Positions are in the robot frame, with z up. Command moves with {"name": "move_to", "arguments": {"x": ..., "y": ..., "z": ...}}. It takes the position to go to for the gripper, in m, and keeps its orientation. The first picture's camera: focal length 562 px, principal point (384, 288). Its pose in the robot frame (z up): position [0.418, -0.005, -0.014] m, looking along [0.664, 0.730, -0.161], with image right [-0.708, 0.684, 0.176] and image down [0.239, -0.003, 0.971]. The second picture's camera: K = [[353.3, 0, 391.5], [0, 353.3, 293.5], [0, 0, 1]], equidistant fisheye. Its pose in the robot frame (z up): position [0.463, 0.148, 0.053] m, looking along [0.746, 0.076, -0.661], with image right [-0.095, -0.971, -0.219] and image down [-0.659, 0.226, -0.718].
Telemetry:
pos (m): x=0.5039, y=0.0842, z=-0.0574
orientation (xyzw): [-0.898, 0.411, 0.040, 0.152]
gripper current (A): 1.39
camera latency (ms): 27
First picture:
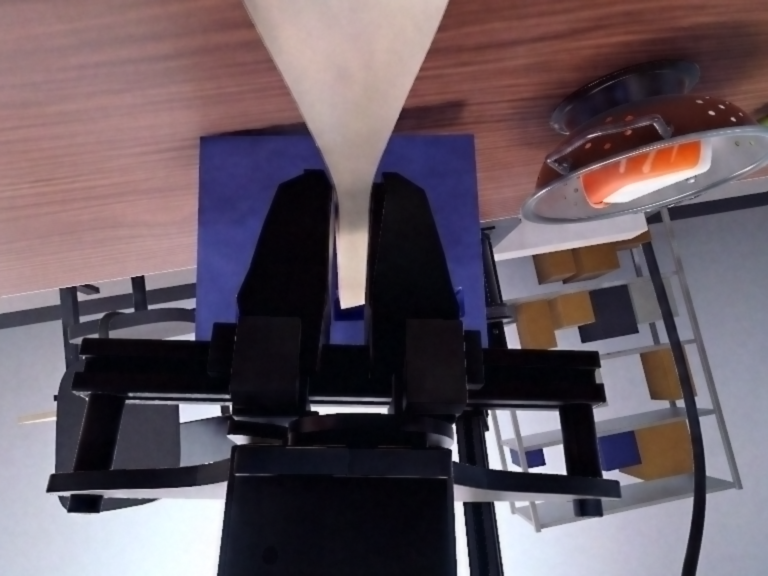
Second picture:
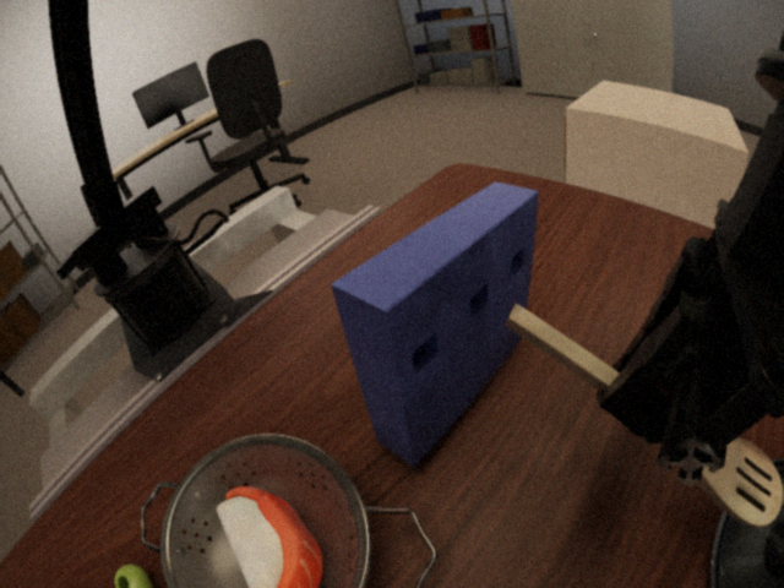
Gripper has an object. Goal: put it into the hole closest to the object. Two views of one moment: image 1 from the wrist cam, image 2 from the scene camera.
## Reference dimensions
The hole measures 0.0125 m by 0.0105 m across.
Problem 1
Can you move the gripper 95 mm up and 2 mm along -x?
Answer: {"name": "move_to", "arguments": {"x": 0.5019, "y": 0.0842, "z": 0.0376}}

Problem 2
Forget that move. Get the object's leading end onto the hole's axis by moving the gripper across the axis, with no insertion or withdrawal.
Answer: {"name": "move_to", "arguments": {"x": 0.5039, "y": 0.0842, "z": -0.0575}}
